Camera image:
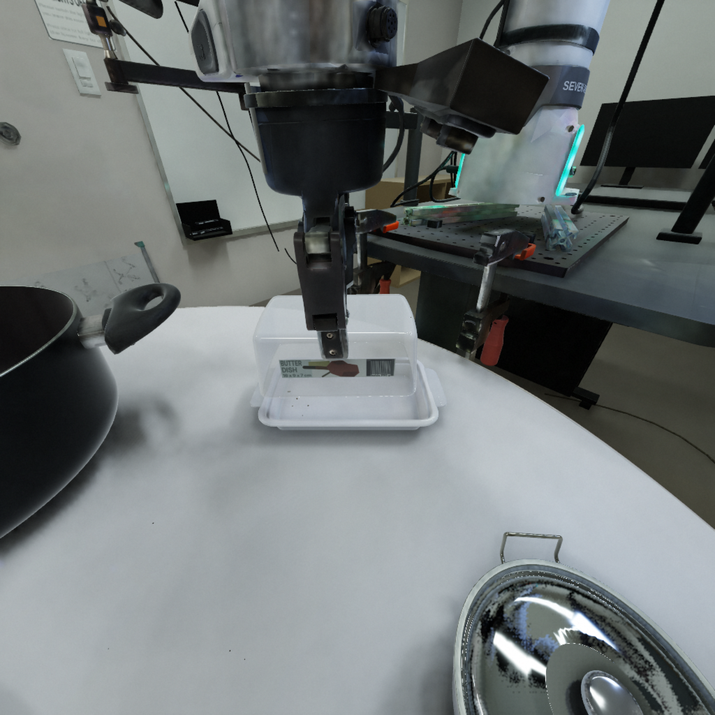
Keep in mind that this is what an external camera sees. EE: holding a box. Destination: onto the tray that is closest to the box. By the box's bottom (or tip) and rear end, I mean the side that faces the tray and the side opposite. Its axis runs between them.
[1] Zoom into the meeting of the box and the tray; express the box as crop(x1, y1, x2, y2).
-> crop(170, 160, 560, 550)
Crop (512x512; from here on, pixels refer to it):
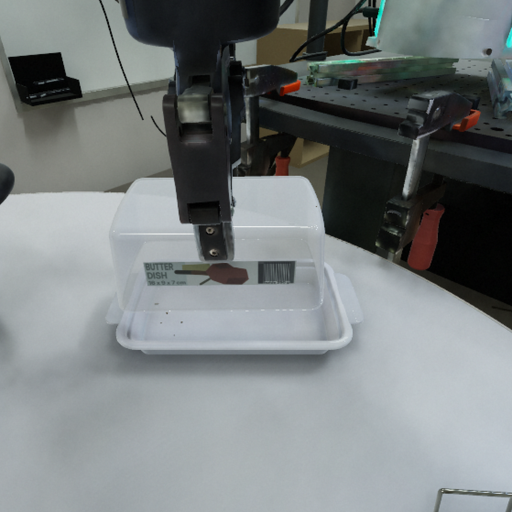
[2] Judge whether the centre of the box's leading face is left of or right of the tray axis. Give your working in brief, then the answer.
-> Bottom at [223, 271], tray at [235, 295]
Gap along the axis ≈ 7.5 mm
Pushed straight on, it lands at [223, 279]
Its miss has a component of 11.8 px left
Scale that way ≈ 1.31 px/mm
Offset = 11.8 / 1.31 = 9.0 mm
Answer: left
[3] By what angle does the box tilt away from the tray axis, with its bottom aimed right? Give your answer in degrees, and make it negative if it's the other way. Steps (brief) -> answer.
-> Bottom at [223, 271]
10 mm back along its center line: [222, 261]
If it were straight, that would be at [222, 260]
The difference has a component of 0.2 px left
At about 1.32 px/mm, that's 0.2 / 1.32 = 0.2 mm
Its rear end leans asin(0.2 / 10) = 1° that way, so its bottom points right
Answer: 1
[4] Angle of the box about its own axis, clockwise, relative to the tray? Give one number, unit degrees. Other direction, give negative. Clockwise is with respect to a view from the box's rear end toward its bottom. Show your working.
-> Across its bottom, its midline runs from [127, 272] to [318, 270]
Matched to the tray, that would run from [127, 272] to [319, 270]
So it's rolled about 0°
Answer: 0
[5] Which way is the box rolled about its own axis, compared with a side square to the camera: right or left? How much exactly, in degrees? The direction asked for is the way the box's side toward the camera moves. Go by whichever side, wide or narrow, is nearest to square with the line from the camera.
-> 4° left
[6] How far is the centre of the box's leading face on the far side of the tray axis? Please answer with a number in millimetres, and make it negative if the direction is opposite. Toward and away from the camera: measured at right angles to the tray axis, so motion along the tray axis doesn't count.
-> 20.5
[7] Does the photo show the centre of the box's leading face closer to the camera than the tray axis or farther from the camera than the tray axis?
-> farther
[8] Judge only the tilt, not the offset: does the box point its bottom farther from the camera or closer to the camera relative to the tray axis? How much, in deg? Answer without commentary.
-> 4° farther
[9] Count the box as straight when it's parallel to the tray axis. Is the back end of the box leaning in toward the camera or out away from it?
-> toward
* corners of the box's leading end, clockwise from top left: [138, 240], [311, 238], [328, 310], [112, 313]
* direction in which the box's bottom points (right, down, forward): [0.01, 0.79, 0.62]
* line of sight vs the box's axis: 50°
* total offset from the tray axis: 22.4 mm
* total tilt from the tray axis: 4°
